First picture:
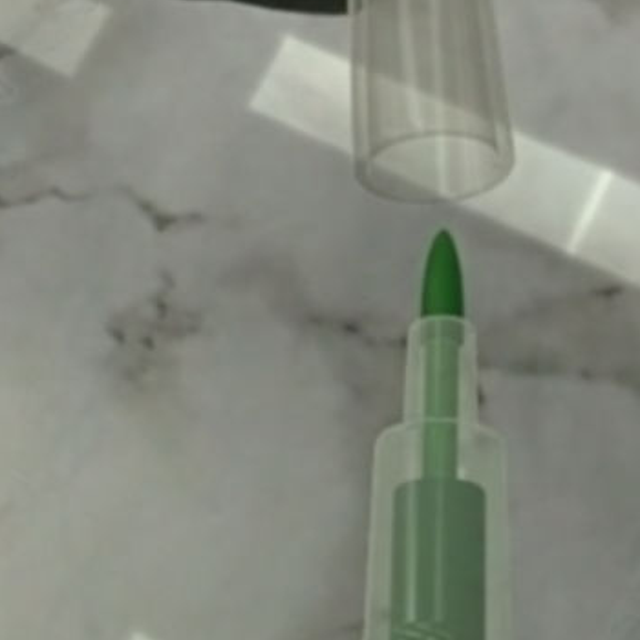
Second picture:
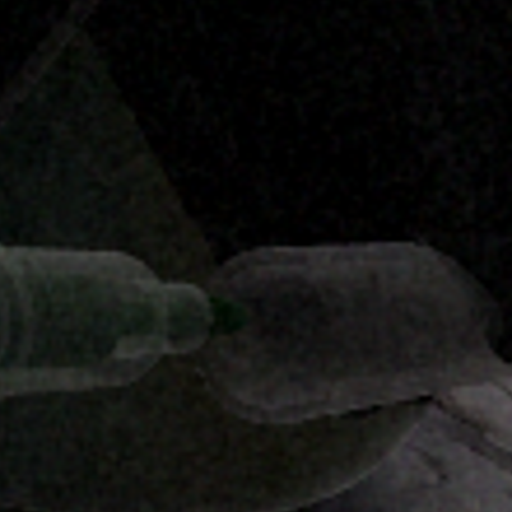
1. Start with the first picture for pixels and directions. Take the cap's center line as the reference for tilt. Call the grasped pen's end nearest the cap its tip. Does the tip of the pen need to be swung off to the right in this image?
No.

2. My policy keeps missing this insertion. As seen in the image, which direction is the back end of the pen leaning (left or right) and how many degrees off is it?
Left, 5 degrees

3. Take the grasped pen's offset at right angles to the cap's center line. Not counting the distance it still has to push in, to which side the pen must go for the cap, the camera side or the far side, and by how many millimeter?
To the far side, 2.2 mm.

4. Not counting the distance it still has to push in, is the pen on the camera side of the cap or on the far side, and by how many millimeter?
On the camera side, 2.2 mm.

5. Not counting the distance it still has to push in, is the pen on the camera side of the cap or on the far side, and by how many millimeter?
On the camera side, 2.2 mm.
